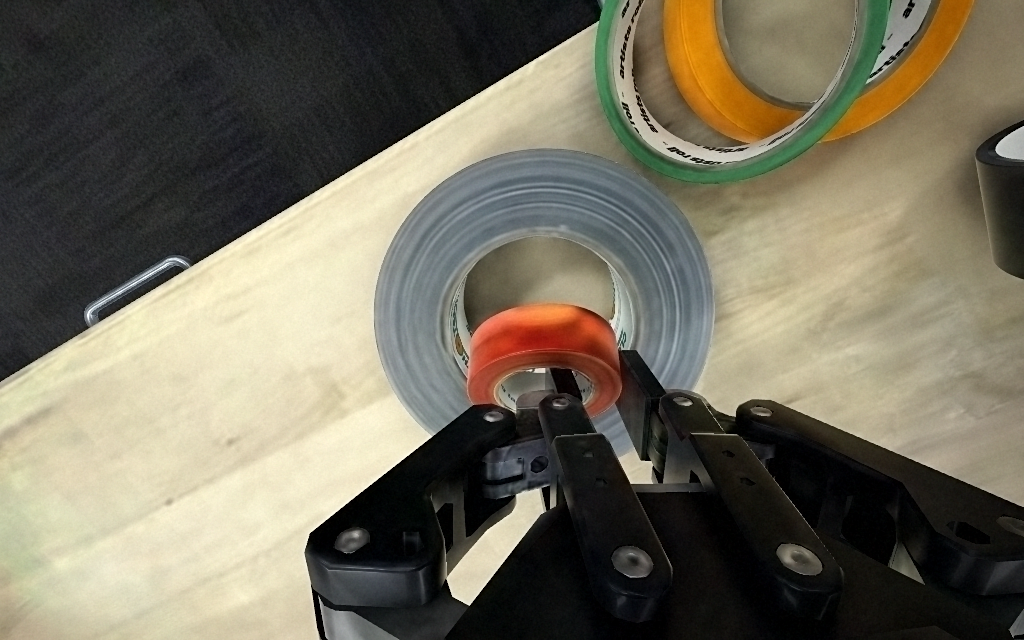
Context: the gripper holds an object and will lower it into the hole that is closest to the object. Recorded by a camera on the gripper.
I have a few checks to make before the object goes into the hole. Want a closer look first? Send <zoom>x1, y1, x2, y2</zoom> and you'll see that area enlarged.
<zoom>400, 90, 780, 470</zoom>
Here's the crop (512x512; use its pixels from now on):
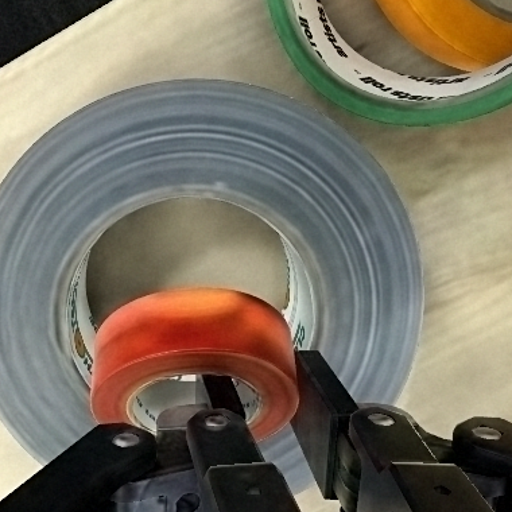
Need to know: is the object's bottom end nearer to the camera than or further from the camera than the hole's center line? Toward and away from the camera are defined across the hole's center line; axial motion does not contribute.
Further
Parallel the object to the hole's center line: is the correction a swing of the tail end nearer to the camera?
Yes
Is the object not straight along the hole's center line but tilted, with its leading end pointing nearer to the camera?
Yes
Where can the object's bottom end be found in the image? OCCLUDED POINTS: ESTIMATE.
(192, 349)
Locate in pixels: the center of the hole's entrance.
(189, 323)
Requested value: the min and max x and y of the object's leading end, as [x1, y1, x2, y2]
[94, 286, 290, 398]
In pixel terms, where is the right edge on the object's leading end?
(291, 342)
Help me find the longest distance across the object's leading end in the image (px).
196 px
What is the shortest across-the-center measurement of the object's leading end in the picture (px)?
112 px
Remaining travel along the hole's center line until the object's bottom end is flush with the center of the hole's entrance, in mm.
18 mm
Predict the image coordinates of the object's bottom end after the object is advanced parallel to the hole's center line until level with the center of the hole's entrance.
(190, 325)
